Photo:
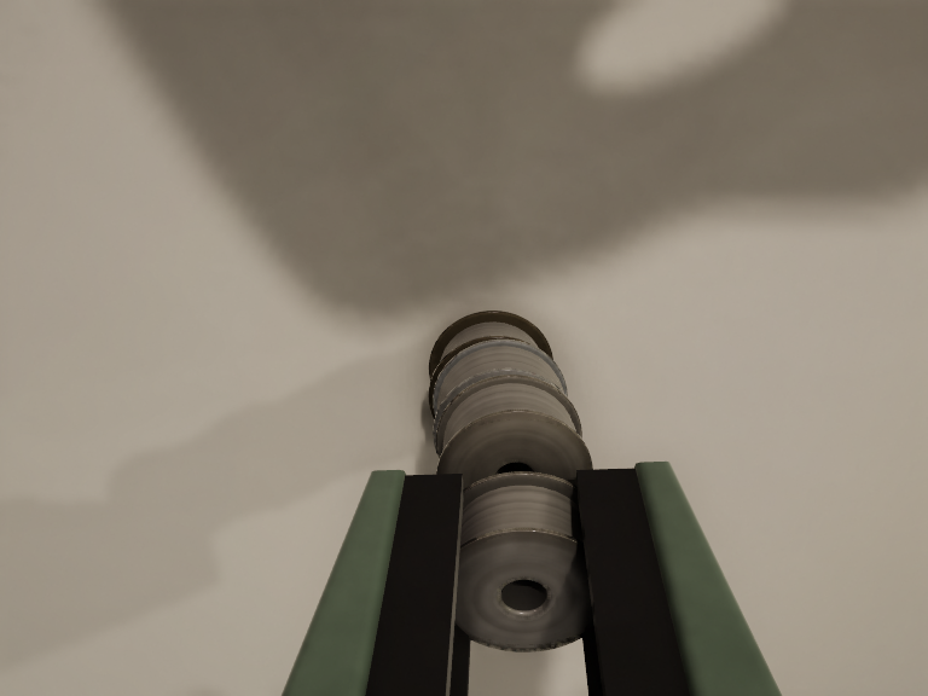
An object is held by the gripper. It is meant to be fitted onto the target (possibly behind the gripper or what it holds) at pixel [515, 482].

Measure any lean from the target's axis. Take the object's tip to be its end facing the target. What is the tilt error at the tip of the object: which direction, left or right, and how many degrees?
Right, 5°

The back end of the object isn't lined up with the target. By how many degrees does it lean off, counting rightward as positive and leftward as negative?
-5°

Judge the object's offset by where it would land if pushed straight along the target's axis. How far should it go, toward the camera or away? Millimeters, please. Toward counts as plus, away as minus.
+3.9 mm

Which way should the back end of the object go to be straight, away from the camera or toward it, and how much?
Toward the camera, 6 degrees.

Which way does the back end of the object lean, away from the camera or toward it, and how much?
Away from the camera, 6 degrees.
